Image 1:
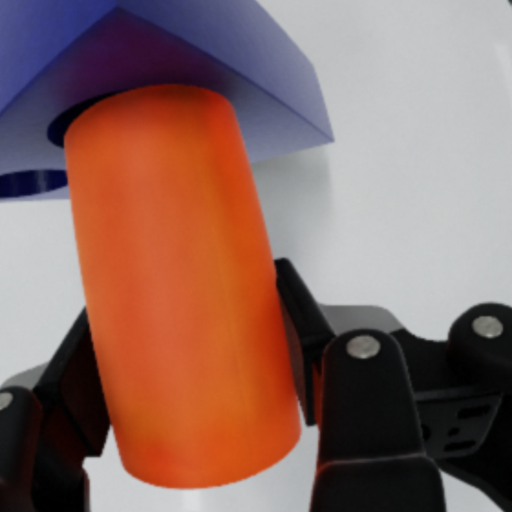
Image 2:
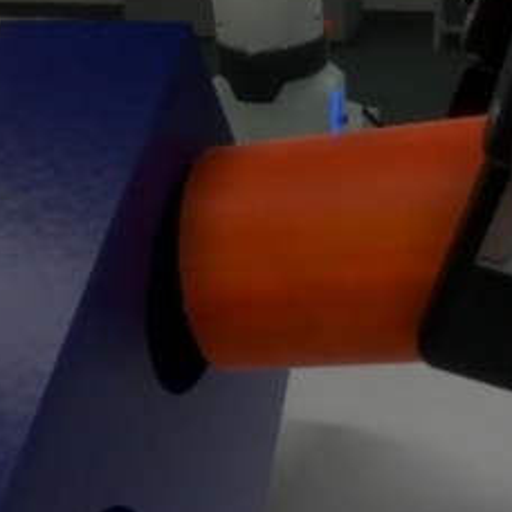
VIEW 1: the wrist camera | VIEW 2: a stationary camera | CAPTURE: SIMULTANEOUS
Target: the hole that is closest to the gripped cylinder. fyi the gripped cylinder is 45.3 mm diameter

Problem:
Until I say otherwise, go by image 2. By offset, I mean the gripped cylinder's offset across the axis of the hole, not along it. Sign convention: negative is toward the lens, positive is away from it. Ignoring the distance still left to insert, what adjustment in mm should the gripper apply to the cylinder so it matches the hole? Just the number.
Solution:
-3

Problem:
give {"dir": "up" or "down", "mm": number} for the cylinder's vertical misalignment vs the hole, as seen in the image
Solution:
{"dir": "up", "mm": 4}

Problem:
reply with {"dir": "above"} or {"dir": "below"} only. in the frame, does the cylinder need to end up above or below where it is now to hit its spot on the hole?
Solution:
{"dir": "below"}

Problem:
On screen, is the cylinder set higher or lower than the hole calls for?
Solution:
higher

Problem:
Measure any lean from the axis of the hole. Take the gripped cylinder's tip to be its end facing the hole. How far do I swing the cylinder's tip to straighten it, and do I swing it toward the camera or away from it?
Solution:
2°, toward the camera

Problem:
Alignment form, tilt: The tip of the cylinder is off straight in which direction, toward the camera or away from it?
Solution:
The tip is off straight by 2° away from the camera.

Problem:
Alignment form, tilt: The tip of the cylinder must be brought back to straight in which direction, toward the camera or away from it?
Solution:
The tip must be brought back 2° toward the camera.

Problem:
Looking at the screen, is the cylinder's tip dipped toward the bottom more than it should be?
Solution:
Yes

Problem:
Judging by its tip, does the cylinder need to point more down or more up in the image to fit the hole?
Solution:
up

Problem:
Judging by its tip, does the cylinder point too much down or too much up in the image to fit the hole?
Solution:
down
